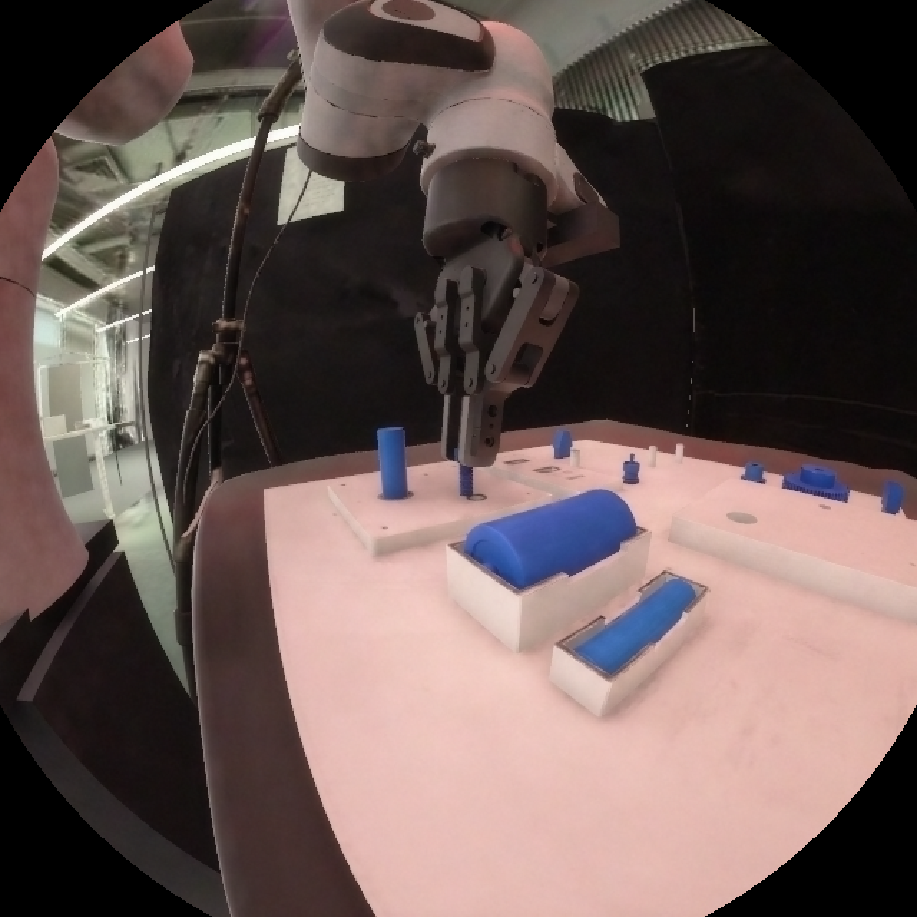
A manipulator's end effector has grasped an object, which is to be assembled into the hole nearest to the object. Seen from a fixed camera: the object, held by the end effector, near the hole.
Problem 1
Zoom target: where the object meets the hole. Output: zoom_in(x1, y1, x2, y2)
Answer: zoom_in(390, 420, 540, 570)
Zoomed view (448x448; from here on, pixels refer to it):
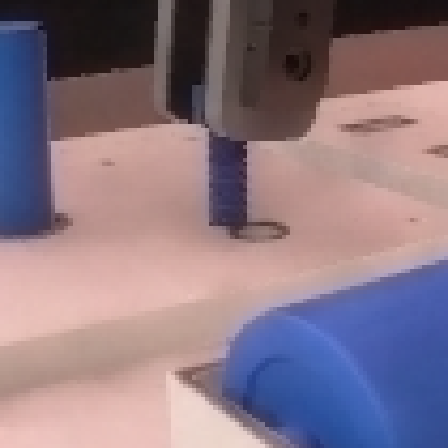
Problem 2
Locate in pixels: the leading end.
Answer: (228, 222)
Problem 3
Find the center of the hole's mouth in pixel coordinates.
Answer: (258, 230)
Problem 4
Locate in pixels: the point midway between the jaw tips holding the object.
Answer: (234, 89)
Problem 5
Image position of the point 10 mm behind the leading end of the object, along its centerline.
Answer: (227, 173)
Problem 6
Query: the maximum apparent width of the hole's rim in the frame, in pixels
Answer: 45 px
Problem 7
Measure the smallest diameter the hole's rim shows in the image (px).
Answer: 14 px
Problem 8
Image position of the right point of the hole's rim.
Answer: (281, 229)
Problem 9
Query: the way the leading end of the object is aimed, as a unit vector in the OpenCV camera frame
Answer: [0.01, 0.98, 0.19]
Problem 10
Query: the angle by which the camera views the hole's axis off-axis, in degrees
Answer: 72 deg
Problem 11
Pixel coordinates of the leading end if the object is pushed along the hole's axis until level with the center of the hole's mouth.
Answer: (228, 228)
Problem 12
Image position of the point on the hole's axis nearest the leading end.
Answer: (258, 224)
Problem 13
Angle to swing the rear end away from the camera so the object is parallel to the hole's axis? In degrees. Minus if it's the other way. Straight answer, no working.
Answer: -1
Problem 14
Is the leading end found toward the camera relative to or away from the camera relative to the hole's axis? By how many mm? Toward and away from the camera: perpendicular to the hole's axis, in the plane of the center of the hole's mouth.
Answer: Unclear from this view: somewhere between 4 mm toward and 8 mm away. A closer look or another angle would help.
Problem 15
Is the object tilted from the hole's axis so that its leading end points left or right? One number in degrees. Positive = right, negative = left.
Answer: -1
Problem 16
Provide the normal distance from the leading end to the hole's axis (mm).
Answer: 6 mm
